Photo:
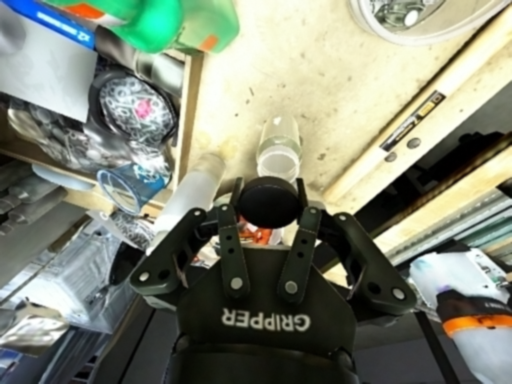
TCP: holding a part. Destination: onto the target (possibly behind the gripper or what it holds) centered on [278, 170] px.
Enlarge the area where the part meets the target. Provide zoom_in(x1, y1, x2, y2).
zoom_in(210, 120, 330, 240)
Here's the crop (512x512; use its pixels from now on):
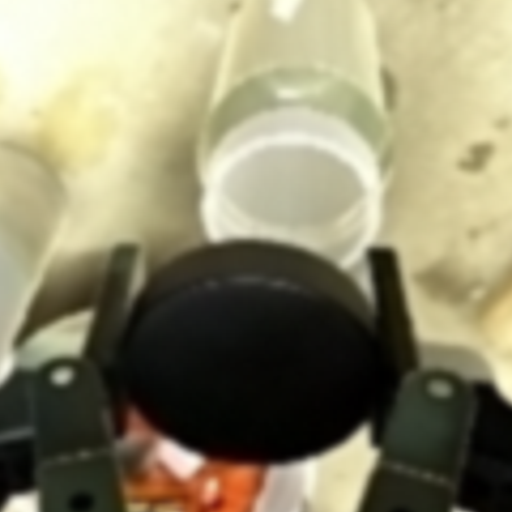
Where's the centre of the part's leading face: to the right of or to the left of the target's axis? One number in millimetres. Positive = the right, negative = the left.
-5.7
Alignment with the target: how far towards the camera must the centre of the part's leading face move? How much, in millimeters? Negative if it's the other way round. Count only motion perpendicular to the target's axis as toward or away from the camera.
+7.3
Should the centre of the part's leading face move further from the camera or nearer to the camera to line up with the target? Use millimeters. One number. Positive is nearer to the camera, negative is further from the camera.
+7.3
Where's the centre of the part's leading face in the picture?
(252,342)
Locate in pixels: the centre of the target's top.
(290,213)
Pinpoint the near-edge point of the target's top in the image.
(298,132)
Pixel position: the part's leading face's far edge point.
(246,427)
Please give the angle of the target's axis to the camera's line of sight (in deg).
33
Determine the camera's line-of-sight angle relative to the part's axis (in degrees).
42
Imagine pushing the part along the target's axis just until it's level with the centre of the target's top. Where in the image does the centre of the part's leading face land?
(263,238)
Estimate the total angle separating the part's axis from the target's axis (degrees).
1
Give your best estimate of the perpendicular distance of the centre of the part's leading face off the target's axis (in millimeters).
9.3
